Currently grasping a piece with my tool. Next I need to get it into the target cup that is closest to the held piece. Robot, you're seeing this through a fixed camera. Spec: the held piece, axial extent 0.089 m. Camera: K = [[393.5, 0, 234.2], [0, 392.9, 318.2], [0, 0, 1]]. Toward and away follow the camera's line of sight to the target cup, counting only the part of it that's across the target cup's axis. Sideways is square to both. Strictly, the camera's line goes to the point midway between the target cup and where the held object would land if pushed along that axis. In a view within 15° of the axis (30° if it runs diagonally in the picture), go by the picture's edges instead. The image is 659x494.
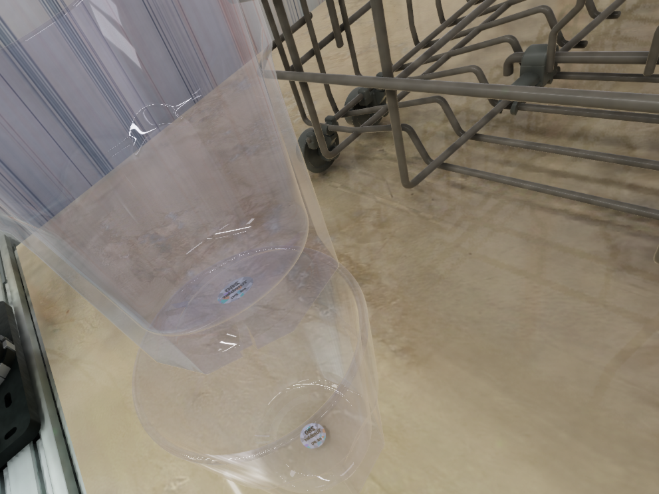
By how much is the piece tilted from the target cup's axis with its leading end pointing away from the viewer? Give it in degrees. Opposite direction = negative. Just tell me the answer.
-15
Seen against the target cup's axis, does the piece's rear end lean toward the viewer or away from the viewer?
Away
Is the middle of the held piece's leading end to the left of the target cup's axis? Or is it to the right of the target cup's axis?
Right
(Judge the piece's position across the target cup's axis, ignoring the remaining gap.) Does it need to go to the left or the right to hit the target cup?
left
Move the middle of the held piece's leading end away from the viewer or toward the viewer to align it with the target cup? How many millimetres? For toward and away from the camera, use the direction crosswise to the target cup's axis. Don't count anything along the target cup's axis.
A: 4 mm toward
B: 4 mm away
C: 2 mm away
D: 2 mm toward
D
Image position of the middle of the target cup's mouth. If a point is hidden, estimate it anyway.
(236, 335)
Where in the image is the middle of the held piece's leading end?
(240, 297)
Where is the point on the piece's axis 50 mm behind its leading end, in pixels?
(141, 148)
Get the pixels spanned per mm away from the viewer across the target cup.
2.2
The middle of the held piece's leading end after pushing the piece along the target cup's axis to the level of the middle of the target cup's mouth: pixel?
(254, 318)
